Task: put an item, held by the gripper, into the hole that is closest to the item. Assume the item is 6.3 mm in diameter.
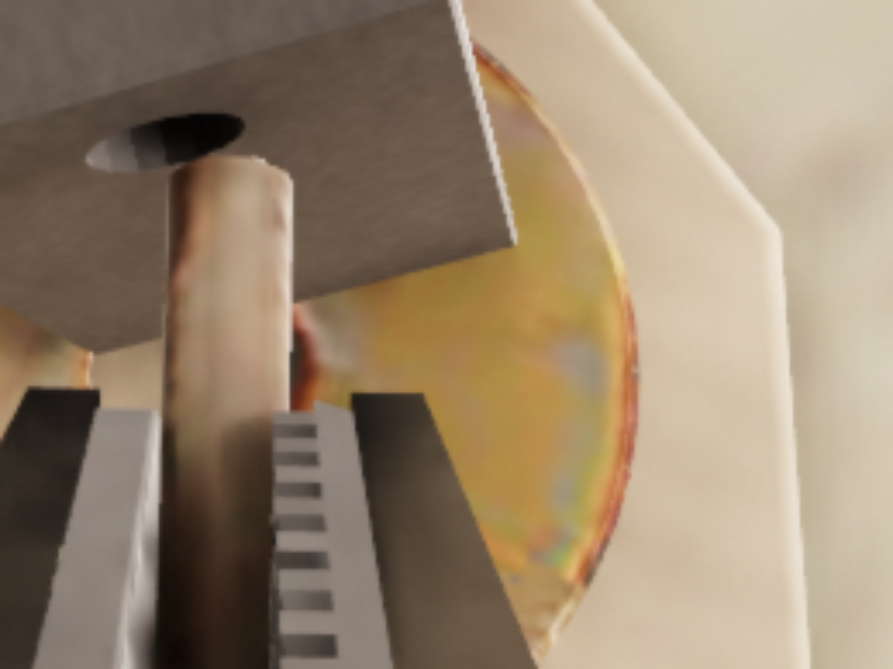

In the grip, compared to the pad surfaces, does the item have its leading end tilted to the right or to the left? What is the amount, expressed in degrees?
0 deg
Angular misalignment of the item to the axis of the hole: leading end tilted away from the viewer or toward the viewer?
away
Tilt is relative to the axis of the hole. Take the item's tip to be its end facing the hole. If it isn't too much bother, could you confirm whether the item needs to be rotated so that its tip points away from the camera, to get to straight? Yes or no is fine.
No
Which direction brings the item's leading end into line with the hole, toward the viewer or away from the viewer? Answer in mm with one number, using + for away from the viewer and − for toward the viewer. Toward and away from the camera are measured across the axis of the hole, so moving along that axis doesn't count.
2.8
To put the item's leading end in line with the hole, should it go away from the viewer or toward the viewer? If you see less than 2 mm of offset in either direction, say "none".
away
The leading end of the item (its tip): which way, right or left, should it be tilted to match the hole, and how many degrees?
Left, 13°
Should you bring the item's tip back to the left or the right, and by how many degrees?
The left, 13°
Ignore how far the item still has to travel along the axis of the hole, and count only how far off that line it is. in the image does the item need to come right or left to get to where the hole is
left
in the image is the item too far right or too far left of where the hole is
too far right
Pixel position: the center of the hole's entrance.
[165, 143]
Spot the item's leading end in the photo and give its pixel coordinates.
[229, 177]
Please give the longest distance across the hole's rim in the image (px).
162
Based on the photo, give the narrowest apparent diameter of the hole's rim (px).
47
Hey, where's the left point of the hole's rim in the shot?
[85, 162]
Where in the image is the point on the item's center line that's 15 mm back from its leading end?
[224, 458]
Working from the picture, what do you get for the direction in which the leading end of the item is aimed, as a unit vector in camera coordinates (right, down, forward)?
[0.02, -0.97, 0.25]
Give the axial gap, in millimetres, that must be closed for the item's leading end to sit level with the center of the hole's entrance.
3.4 mm
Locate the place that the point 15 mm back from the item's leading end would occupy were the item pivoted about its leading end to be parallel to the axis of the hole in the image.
[293, 459]
